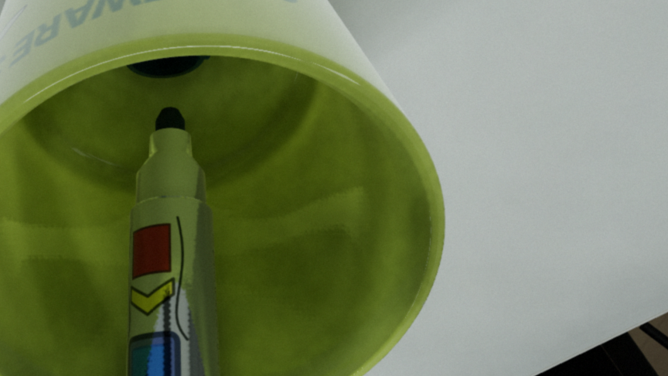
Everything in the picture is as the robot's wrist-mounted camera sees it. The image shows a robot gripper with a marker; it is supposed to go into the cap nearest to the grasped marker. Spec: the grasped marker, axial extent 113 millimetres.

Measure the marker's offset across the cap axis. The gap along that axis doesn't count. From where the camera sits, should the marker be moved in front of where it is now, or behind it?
in front
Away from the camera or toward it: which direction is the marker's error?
Away from the camera.
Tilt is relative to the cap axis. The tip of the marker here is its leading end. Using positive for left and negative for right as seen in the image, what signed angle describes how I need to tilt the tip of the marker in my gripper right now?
3°
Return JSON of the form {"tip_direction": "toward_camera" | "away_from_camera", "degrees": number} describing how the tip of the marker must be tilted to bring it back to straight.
{"tip_direction": "toward_camera", "degrees": 4}
